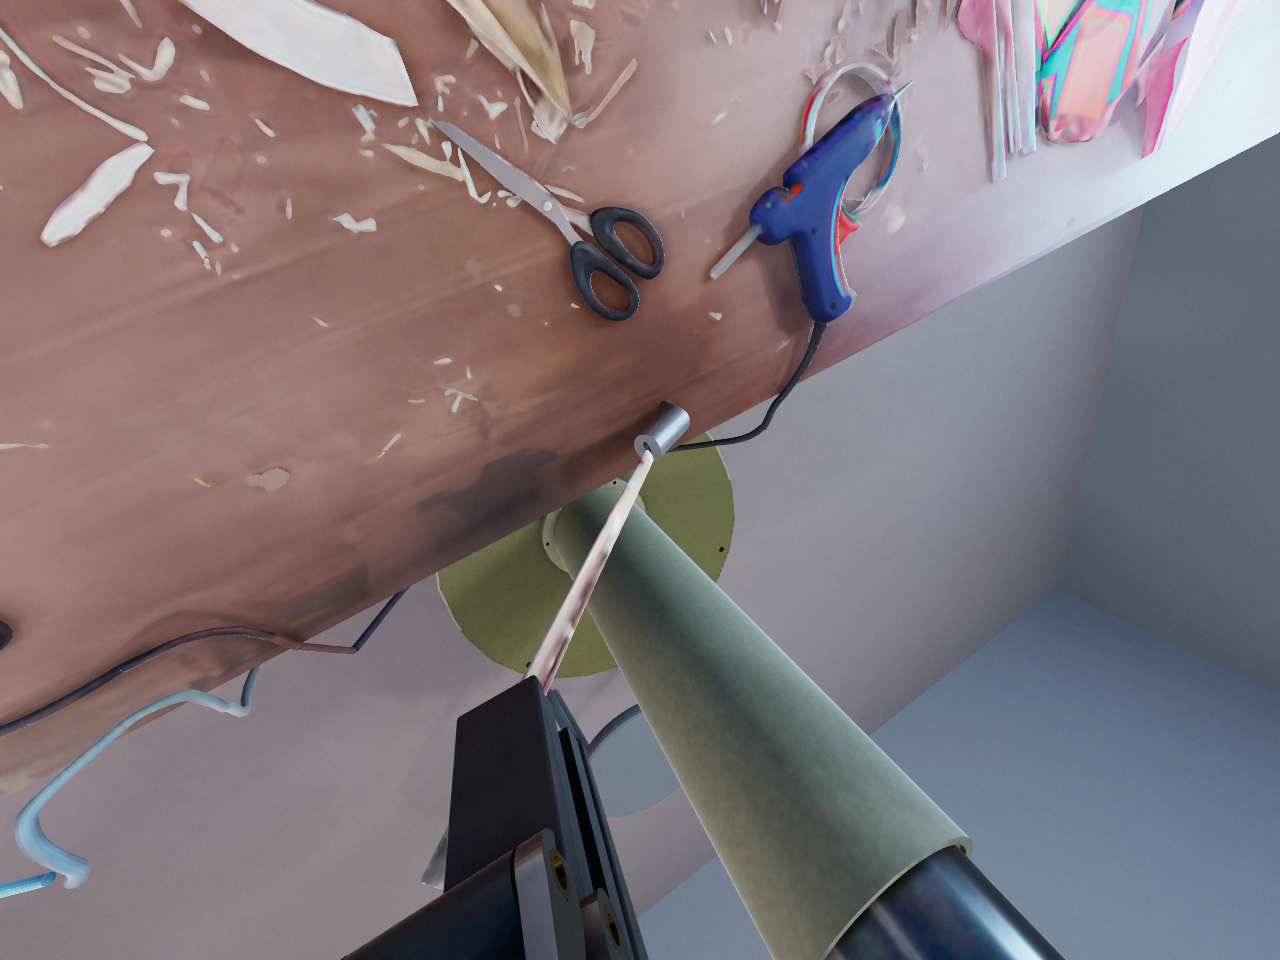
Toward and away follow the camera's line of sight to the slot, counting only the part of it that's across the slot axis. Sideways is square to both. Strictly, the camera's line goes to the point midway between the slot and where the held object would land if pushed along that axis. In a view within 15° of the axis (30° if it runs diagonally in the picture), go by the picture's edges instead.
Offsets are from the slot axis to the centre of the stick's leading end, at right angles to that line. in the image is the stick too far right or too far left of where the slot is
too far right
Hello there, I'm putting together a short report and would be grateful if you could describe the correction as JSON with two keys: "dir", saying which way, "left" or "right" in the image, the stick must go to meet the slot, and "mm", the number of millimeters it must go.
{"dir": "left", "mm": 4.1}
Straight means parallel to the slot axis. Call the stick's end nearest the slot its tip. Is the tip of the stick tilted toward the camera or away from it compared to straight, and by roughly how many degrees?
Away from the camera, 16°
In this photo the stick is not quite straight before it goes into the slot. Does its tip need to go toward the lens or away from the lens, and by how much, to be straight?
Toward the lens, 16°
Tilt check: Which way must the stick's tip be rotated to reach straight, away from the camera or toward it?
The tip must be rotated 16° toward the camera.
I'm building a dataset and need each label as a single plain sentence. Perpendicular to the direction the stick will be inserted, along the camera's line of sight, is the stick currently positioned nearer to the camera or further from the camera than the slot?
It is positioned nearer to the camera.
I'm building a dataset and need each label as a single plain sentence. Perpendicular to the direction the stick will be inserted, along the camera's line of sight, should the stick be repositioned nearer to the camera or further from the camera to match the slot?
It should be repositioned further from the camera.
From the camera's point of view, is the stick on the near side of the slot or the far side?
The near side.
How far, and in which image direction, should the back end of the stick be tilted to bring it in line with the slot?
9° to the left
